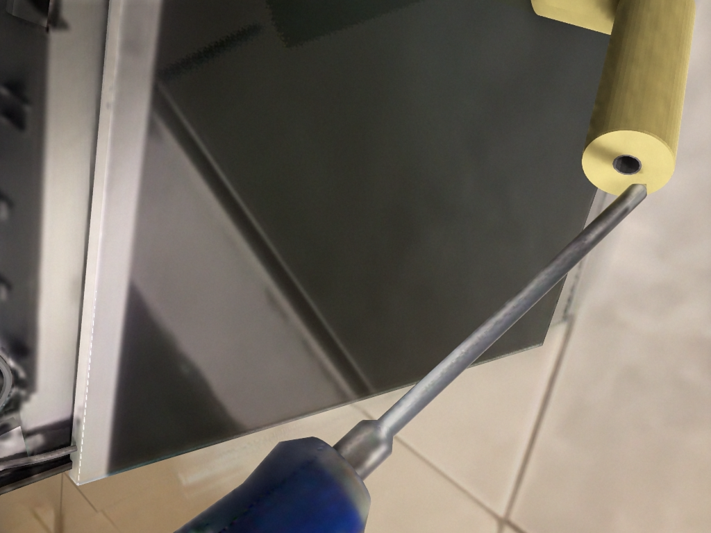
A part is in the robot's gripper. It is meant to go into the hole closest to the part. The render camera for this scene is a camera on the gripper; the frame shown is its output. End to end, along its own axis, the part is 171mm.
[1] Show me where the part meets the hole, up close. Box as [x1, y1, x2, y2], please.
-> [540, 140, 710, 310]
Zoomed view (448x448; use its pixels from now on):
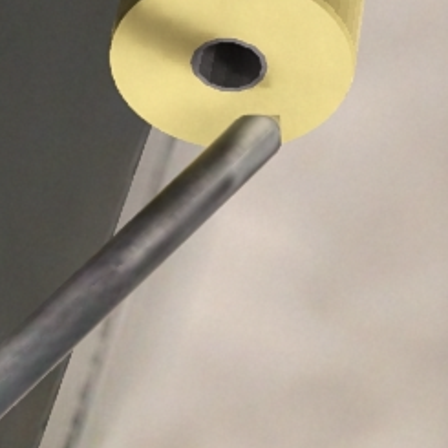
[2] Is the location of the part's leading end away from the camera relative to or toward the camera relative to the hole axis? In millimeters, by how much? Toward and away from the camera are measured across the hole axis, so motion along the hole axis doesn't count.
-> Away, 2.2 mm
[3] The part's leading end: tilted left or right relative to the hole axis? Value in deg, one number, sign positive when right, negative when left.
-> +25
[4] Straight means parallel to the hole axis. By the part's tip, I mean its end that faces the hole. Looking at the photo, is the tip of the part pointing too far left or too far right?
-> It's pointing too far right.
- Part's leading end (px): (279, 114)
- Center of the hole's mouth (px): (228, 65)
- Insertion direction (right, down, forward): [0.32, -0.74, 0.59]
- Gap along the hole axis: 2.3 mm
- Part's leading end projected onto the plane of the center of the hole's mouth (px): (282, 93)
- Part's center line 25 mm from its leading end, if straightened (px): (238, 362)
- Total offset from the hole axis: 4.7 mm
